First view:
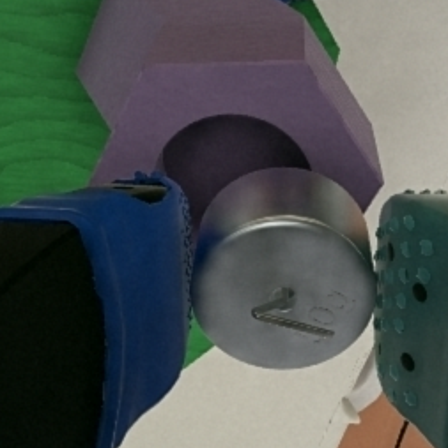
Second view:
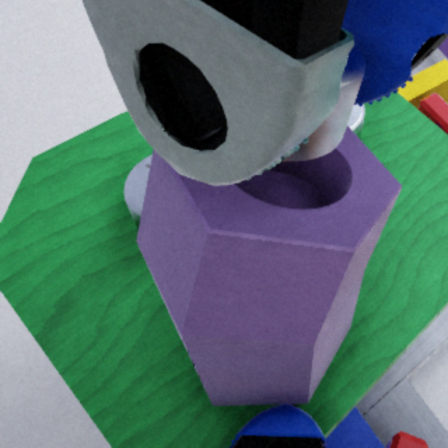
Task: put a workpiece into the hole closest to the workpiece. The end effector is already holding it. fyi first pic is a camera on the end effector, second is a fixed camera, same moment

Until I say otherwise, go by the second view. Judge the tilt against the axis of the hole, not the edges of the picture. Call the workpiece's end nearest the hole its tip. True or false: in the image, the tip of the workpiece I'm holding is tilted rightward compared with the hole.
True
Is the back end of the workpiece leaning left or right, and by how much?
Left, 2°
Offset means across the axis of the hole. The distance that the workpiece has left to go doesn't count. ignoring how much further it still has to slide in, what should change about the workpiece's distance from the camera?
make it farther
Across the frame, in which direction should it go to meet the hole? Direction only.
right
